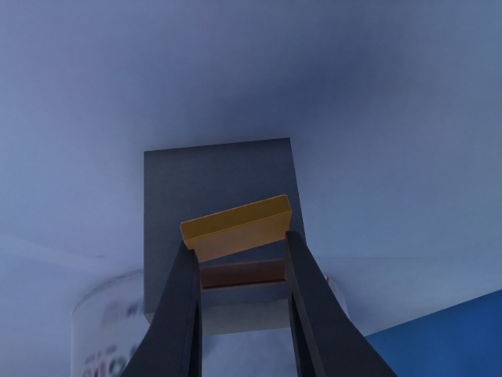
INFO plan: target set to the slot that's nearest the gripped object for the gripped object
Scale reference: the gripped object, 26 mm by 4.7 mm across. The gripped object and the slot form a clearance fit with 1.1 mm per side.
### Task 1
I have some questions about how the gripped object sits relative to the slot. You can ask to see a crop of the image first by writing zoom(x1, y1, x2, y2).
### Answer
zoom(170, 180, 350, 360)
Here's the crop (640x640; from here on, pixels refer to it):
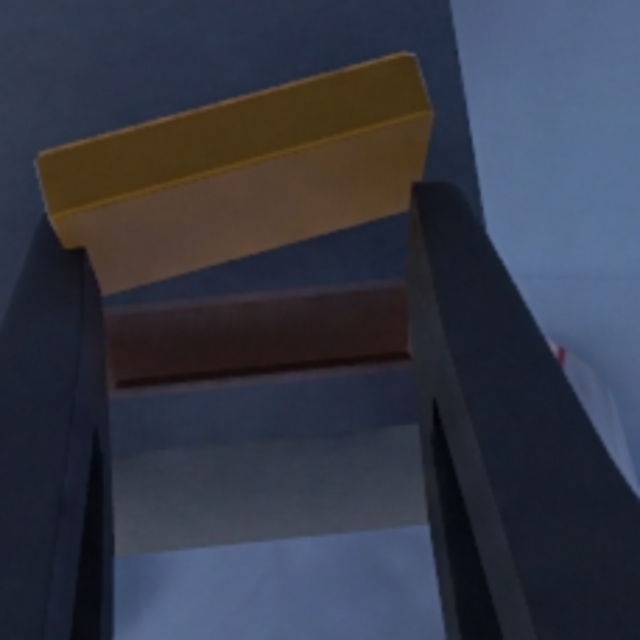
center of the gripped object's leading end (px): (247,225)
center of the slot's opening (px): (259,337)
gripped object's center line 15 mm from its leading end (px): (240,175)
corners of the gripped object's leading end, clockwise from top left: (76,242), (400,151), (417,208), (91,300)
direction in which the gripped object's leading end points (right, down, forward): [0.01, 0.32, 0.95]
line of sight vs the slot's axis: 22°
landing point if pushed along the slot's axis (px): (260,342)
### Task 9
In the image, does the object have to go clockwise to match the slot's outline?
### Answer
Yes.
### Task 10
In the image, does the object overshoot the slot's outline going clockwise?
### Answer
No.
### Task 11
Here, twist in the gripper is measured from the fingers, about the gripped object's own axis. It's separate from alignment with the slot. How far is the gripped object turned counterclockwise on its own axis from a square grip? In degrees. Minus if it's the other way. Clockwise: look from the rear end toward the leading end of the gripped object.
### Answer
12
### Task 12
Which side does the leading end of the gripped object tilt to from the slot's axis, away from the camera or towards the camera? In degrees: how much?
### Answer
12° away
